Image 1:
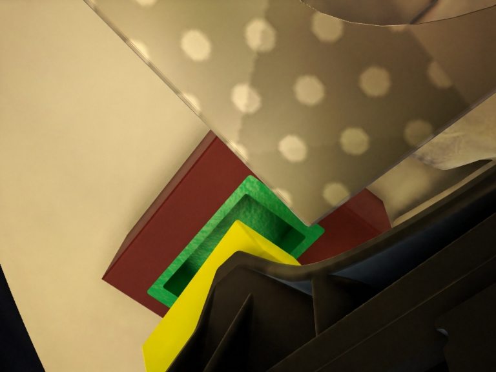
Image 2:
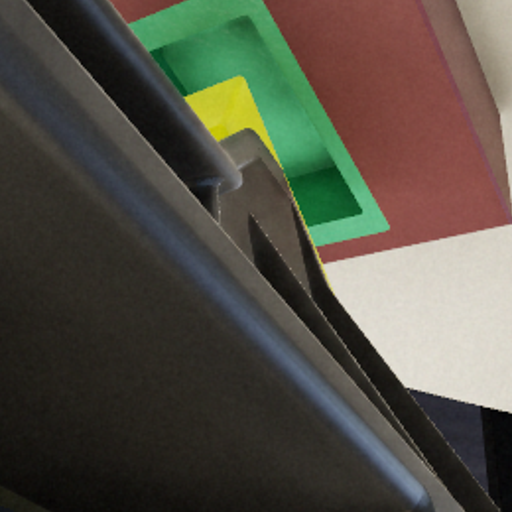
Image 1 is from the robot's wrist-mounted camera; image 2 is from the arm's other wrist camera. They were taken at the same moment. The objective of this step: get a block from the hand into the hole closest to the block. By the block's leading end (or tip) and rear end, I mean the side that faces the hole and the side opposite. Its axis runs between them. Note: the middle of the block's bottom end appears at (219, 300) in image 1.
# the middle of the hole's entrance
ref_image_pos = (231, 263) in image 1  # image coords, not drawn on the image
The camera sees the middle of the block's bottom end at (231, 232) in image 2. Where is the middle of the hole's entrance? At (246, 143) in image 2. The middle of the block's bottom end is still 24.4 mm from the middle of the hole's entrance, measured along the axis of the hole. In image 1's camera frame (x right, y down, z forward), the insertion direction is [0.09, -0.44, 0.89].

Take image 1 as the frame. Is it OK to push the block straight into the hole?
Not yet. Tilt the block's rear end 19° left and 15° farther from the camera, pivoting on its leading end. Move the block 2 mm right and 1 mm closer to the camera. Then guide it straight in.
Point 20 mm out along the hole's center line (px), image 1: (225, 293)
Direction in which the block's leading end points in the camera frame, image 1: [-0.29, -0.26, 0.92]
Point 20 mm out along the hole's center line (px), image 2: (236, 211)
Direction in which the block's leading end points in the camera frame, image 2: [0.18, -0.41, 0.90]
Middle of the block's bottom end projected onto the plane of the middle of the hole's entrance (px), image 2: (244, 148)
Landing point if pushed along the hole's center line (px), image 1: (227, 263)
